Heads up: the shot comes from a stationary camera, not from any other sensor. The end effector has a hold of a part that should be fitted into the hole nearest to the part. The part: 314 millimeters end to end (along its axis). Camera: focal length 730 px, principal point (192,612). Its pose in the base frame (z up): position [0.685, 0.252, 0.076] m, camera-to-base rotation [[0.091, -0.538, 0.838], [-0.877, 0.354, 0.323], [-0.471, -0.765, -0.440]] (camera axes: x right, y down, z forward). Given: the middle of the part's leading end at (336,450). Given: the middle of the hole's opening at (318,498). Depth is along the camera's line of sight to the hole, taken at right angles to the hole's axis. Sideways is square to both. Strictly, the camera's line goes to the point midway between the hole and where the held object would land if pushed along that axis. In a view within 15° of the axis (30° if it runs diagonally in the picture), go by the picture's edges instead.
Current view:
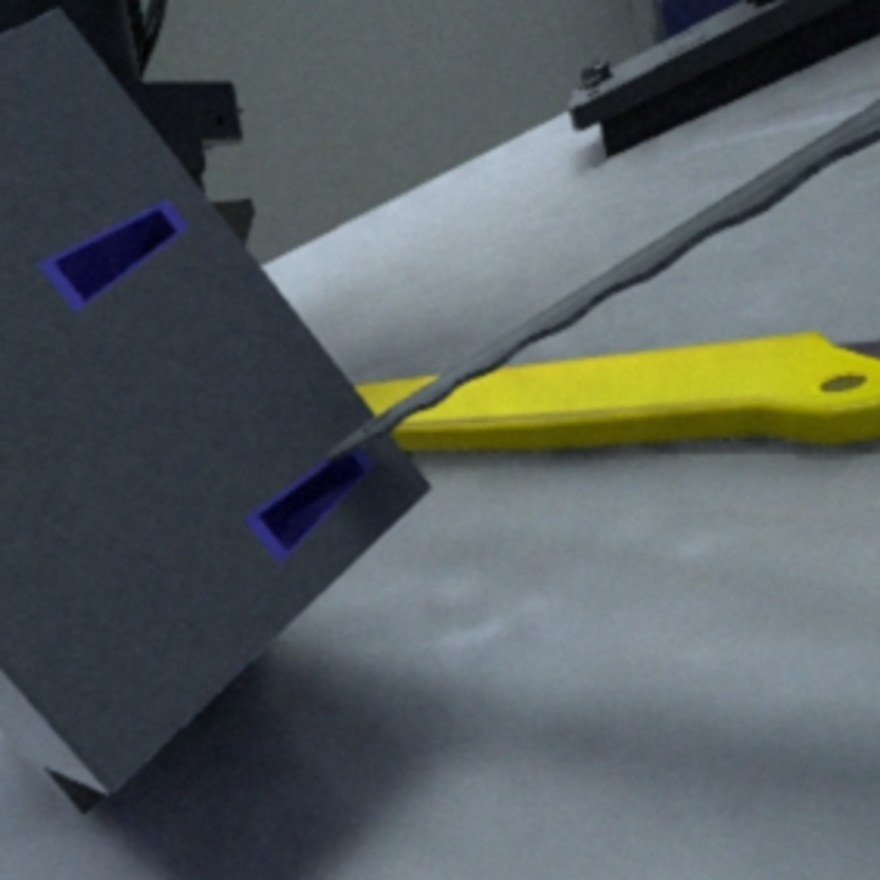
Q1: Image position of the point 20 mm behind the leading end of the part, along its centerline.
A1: (480,362)
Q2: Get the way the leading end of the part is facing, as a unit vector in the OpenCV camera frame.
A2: [-0.48, 0.21, 0.85]
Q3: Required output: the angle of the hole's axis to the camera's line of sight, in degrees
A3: 33
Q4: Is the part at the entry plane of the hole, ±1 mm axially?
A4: yes
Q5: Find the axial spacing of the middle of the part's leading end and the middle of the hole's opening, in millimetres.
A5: 0.6
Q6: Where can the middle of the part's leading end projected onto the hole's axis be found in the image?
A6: (320,497)
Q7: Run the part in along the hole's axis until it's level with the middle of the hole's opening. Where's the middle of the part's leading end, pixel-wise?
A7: (333,452)
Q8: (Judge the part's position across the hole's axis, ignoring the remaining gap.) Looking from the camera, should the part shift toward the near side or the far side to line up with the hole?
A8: Near side
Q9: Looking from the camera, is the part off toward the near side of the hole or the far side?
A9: Far side
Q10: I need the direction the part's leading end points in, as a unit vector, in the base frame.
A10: [0.55, 0.77, -0.31]
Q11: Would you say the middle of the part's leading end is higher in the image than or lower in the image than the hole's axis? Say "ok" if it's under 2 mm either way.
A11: higher
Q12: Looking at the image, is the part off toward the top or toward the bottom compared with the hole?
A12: It's off toward the top of the image.
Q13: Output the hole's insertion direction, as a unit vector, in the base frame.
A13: [0.68, 0.63, -0.38]
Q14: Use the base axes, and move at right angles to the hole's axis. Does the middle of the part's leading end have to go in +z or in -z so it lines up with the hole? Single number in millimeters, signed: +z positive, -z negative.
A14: -2.6
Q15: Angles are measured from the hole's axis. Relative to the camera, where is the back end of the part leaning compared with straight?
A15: Away from the camera
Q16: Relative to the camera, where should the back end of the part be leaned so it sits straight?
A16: Toward the camera
